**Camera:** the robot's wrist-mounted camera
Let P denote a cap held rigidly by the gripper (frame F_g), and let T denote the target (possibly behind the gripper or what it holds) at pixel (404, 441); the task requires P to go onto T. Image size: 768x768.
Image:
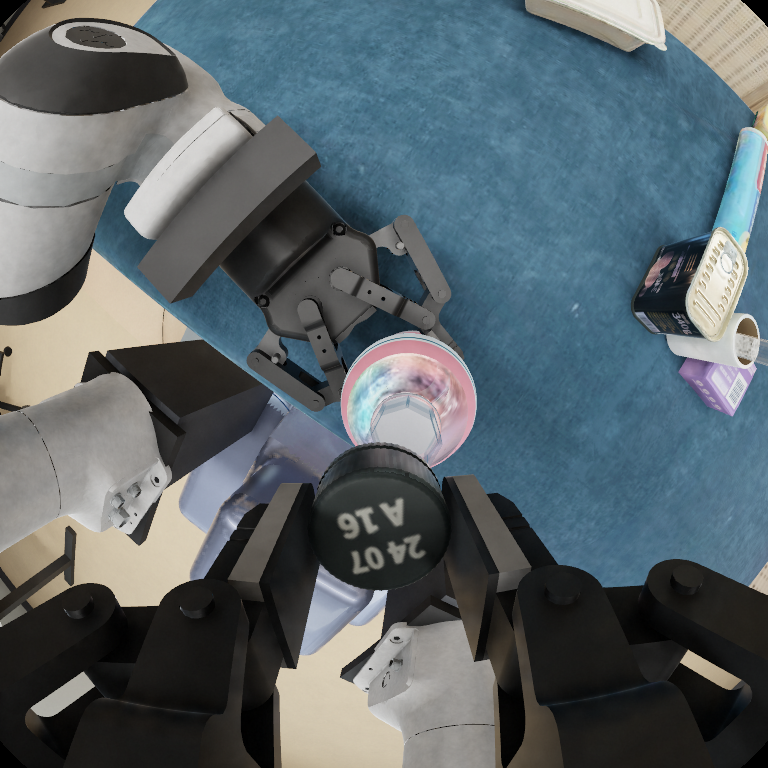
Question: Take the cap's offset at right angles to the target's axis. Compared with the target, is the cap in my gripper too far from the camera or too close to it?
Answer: It's too far from the camera.
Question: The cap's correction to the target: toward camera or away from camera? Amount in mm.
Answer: Toward camera, 5.4 mm.
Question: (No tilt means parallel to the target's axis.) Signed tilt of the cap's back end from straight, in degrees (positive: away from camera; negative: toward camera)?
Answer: -4°
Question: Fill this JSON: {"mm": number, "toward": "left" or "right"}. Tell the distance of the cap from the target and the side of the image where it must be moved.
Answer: {"mm": 3.9, "toward": "right"}
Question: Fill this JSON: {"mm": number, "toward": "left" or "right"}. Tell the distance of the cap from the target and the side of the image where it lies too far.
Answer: {"mm": 3.9, "toward": "left"}
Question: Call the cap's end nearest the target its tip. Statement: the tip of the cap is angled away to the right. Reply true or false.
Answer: false
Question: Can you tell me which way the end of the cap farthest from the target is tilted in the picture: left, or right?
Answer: Right
